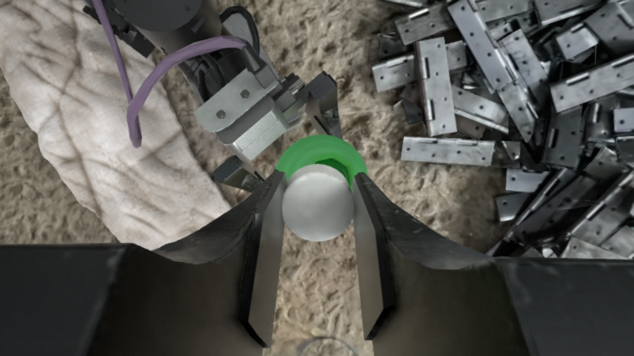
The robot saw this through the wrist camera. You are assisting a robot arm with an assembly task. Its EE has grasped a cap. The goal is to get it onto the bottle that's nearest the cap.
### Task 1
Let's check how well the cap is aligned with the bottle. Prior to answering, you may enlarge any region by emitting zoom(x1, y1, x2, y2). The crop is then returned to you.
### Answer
zoom(230, 110, 390, 270)
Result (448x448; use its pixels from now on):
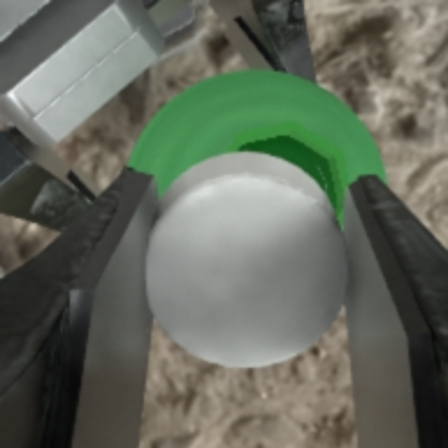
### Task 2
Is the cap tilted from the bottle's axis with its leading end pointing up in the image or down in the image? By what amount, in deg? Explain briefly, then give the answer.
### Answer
Leading end at [244, 242]
10 mm back along its center line: [245, 263]
If it were straight, that would be at [246, 244]
The difference has a component of 19.4 px down in the image
At about 6.72 px/mm, that's 19.4 / 6.72 = 2.9 mm
Its back end leans asin(2.9 / 10) = 17° that way, so its leading end points up in the image
Answer: up, 17°
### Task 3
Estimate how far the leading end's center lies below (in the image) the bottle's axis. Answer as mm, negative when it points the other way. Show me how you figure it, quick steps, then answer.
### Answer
Leading end at [244, 242], bottle at [281, 193]
Gap along the axis ≈ 7.4 mm
Pushed straight on, it lands at [243, 240]
Its miss has a component of 47.6 px down in the image
Scale that way ≈ 5.98 px/mm
Offset = 47.6 / 5.98 = 8.0 mm
Answer: 8.0
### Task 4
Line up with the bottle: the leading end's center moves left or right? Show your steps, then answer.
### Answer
Leading end at [244, 242], bottle at [281, 193]
Gap along the axis ≈ 7.4 mm
Pushed straight on, it lands at [243, 240]
Its miss has a component of 38.1 px left
Scale that way ≈ 6.04 px/mm
Offset = 38.1 / 6.04 = 6.3 mm
Answer: right
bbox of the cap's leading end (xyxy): [150, 151, 338, 328]
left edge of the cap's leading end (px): [149, 241]
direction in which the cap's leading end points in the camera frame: [-0.01, -0.27, 0.96]
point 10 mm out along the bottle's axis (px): [285, 191]
